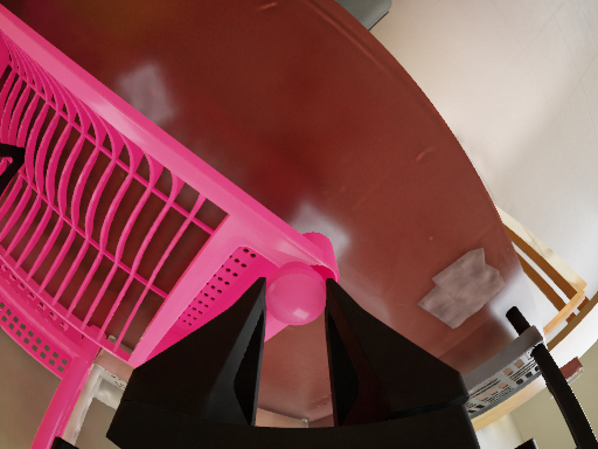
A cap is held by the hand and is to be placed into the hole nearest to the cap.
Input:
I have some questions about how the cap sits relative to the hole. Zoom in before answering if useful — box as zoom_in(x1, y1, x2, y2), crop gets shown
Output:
zoom_in(220, 200, 370, 350)
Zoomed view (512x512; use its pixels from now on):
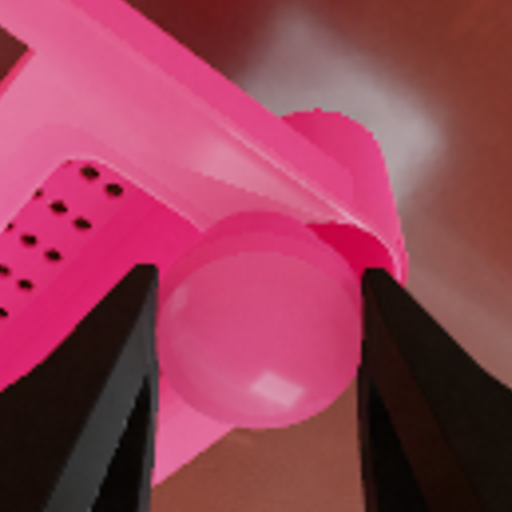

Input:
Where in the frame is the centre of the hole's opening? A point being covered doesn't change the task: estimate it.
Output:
[323, 280]

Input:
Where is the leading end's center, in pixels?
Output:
[258, 277]

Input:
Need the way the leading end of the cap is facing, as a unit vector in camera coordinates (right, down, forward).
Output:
[-0.02, -0.24, 0.97]

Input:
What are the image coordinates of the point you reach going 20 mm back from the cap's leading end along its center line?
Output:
[259, 345]

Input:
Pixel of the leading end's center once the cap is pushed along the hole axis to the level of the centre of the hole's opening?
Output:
[258, 248]

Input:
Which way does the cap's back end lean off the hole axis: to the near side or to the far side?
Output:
near side

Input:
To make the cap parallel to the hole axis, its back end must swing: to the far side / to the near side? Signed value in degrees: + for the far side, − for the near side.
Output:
14

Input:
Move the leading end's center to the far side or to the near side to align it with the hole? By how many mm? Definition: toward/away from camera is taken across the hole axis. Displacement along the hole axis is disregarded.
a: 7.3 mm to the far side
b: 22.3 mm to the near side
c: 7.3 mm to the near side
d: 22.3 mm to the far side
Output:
a

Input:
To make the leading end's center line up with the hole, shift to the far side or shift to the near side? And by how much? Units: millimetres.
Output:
far side, 7.3 mm

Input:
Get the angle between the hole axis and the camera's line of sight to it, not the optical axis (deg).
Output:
41 deg

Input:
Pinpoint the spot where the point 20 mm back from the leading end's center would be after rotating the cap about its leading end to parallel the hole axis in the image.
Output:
[259, 374]

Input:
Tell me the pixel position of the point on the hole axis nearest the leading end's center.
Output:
[326, 309]

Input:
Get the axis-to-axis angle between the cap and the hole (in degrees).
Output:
14 deg
